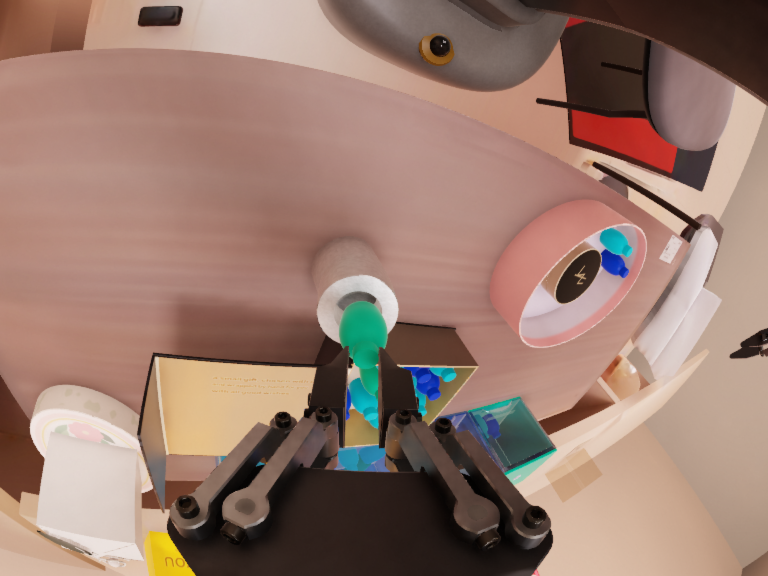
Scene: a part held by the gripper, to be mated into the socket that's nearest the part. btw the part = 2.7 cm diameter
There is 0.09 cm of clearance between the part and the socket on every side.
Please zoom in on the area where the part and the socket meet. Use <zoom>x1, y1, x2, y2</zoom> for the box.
<zoom>310, 260, 430, 380</zoom>
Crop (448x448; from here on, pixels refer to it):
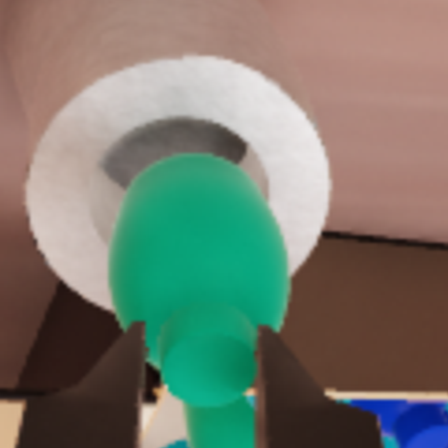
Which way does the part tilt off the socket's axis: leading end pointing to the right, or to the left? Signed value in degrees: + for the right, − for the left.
1
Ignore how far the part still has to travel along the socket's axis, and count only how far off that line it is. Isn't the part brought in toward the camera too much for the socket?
No
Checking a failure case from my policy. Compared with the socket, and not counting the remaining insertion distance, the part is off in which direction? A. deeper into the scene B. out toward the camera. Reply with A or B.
A
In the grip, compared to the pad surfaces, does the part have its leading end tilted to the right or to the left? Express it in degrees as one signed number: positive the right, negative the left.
-5
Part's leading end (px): (192, 213)
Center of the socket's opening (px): (179, 198)
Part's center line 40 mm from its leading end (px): (209, 367)
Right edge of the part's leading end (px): (264, 204)
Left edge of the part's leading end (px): (119, 222)
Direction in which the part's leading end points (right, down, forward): [-0.11, -0.44, 0.89]
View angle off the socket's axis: 30 degrees
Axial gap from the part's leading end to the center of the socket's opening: 0.2 mm
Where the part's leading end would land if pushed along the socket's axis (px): (191, 212)
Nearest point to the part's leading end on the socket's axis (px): (179, 199)
